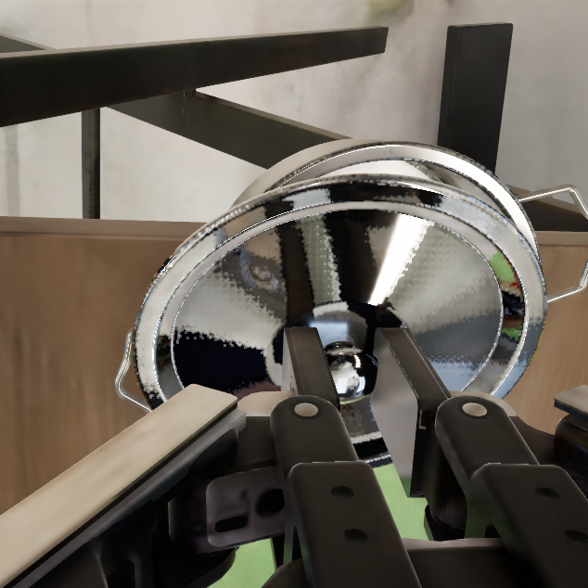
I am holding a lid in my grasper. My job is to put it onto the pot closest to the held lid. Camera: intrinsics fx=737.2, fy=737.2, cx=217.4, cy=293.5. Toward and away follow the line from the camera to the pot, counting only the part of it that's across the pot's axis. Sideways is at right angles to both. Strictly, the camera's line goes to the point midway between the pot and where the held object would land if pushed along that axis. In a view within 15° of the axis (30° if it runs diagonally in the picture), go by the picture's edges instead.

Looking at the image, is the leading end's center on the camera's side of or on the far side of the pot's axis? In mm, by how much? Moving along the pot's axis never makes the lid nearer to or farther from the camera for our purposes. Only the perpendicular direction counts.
camera's side, 15.3 mm
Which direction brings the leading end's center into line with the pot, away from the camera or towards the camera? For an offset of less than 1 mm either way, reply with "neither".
away
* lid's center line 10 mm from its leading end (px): (342, 374)
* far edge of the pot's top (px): (451, 434)
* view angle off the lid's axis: 46°
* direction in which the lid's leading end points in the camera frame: [-0.05, -0.65, 0.76]
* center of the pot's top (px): (374, 319)
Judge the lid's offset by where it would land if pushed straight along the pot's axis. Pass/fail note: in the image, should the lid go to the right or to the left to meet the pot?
To the right
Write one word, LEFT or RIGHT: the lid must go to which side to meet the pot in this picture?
RIGHT
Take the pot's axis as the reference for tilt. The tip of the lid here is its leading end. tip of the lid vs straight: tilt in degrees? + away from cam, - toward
-11°
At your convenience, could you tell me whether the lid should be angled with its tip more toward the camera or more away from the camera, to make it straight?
Away
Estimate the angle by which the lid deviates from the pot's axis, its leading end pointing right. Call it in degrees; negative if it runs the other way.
14
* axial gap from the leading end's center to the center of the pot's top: 22.8 mm
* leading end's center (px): (335, 344)
